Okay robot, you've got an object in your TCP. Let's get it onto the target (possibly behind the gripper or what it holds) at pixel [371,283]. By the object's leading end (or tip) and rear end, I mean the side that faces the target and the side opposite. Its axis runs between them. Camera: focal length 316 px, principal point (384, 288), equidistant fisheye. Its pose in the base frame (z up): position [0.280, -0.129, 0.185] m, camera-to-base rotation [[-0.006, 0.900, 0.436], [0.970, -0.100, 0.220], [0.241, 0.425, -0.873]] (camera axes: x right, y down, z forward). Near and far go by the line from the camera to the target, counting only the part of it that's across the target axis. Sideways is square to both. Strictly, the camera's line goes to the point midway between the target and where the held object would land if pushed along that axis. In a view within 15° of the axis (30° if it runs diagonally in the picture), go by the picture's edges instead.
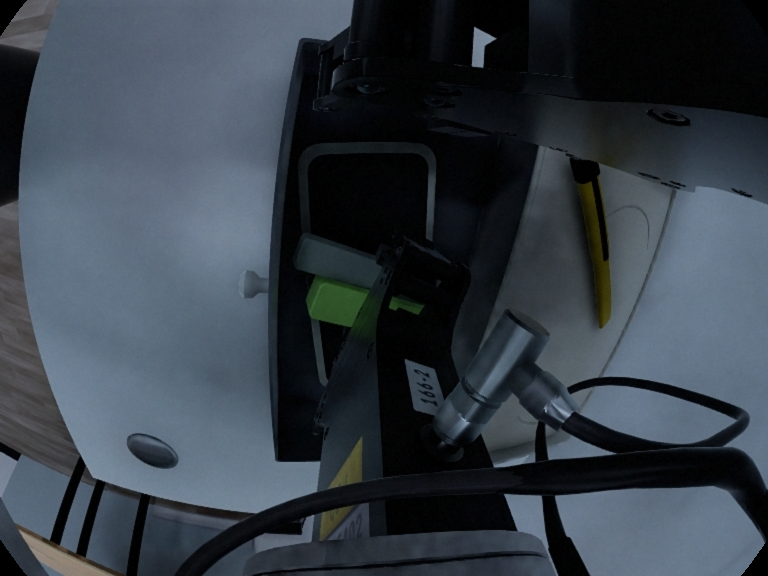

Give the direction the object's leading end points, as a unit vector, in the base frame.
[-0.05, -0.09, -0.99]
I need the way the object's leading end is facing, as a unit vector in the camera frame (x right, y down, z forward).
[-0.32, -0.46, 0.83]
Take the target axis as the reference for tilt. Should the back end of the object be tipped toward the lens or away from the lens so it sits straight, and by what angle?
Toward the lens, 4.7°
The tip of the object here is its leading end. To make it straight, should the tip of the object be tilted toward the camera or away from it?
The tip should be tilted 4.7° away from the camera.
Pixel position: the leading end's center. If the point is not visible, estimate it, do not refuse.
(375, 289)
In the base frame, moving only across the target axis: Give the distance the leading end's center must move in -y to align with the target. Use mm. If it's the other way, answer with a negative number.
0.7
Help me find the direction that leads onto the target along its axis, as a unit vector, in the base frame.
[0.00, 0.00, -1.00]
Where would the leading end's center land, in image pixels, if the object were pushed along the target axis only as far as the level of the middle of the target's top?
(372, 284)
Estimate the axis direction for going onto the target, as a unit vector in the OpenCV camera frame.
[-0.24, -0.42, 0.87]
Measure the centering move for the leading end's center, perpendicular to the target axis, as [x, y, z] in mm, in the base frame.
[-0.6, -0.7, 0.0]
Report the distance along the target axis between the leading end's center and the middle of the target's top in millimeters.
7.4 mm
